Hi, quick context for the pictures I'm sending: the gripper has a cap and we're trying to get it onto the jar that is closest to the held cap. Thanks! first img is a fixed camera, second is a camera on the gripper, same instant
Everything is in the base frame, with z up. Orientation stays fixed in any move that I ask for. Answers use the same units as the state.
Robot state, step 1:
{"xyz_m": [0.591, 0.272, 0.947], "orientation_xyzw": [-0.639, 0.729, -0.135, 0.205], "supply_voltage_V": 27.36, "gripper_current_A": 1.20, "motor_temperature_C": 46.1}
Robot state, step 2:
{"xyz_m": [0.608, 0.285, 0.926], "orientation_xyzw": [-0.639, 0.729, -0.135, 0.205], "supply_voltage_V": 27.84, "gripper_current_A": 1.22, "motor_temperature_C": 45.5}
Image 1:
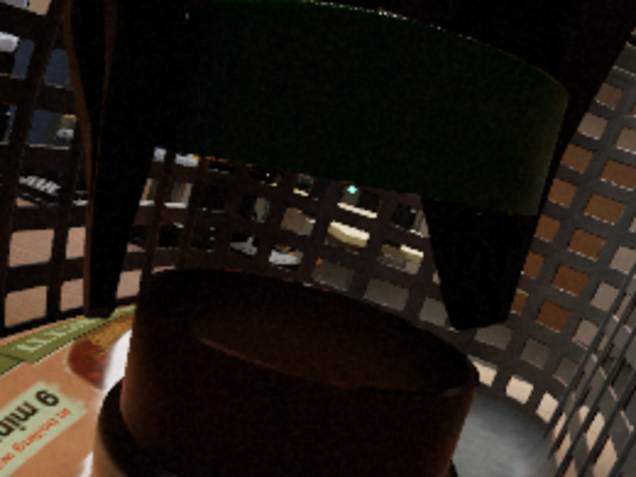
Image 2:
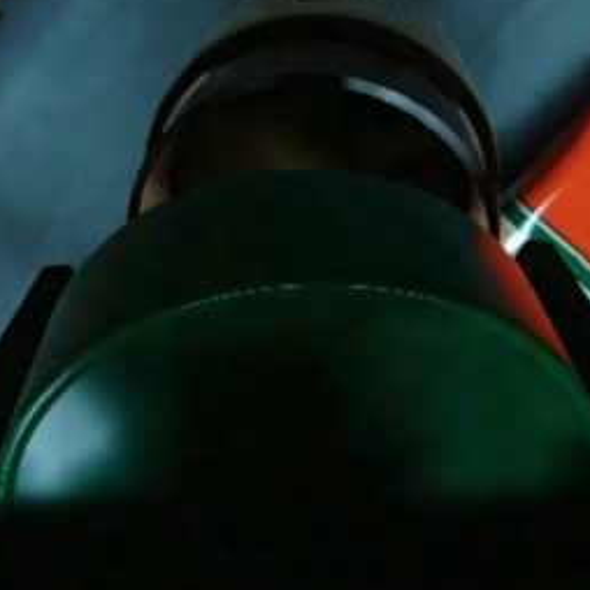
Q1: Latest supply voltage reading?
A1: 27.84 V
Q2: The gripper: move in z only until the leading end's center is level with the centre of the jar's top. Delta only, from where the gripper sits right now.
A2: [0.000, 0.000, -0.024]
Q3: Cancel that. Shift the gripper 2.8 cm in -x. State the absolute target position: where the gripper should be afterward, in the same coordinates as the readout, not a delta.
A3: [0.580, 0.285, 0.926]
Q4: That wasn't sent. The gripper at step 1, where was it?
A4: [0.591, 0.272, 0.947]
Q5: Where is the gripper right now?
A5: [0.608, 0.285, 0.926]
